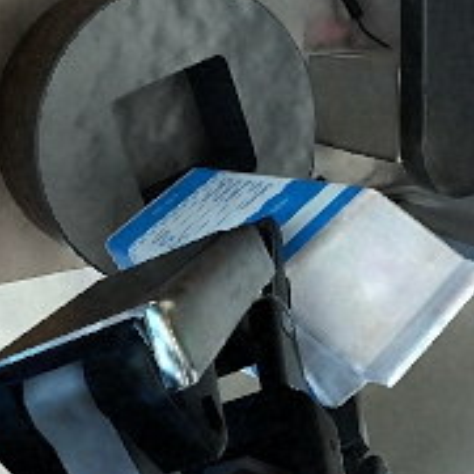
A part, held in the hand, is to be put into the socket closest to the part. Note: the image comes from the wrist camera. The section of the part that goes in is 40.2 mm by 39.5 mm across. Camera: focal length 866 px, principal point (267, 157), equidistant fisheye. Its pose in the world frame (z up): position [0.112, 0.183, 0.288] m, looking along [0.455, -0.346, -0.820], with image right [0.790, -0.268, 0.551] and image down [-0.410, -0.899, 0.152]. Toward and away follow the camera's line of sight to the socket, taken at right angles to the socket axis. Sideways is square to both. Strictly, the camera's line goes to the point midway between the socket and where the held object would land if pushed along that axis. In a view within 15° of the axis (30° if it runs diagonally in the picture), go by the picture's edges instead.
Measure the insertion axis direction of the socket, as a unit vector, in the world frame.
[0.00, 0.00, -1.00]
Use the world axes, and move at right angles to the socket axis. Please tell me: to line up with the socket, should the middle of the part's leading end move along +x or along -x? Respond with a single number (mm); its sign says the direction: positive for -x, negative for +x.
-21.4
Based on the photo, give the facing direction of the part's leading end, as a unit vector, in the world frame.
[-0.09, -0.07, -0.99]
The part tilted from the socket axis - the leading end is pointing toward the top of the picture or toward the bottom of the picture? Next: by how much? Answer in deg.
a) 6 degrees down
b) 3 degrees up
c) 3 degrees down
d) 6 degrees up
a
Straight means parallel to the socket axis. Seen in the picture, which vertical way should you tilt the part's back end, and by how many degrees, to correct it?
Down, 6°
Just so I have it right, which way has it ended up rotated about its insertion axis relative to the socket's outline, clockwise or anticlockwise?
Anticlockwise
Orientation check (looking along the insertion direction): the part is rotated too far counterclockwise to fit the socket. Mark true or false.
True
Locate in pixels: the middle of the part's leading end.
(180, 252)
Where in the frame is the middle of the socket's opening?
(188, 137)
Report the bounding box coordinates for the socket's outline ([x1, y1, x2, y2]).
[107, 50, 260, 226]
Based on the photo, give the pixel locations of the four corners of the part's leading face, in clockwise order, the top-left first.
(100, 242), (196, 163), (251, 260), (164, 339)
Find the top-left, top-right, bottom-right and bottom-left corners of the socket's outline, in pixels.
(107, 102), (224, 50), (260, 169), (151, 226)
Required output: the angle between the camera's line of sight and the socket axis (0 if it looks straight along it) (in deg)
29
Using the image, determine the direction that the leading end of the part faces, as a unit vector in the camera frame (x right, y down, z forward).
[-0.60, -0.05, 0.80]
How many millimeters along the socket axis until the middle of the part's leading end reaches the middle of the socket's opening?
15.4 mm
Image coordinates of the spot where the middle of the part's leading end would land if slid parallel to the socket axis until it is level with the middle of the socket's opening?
(157, 240)
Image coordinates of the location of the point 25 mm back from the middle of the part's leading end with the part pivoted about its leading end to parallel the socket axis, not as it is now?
(221, 273)
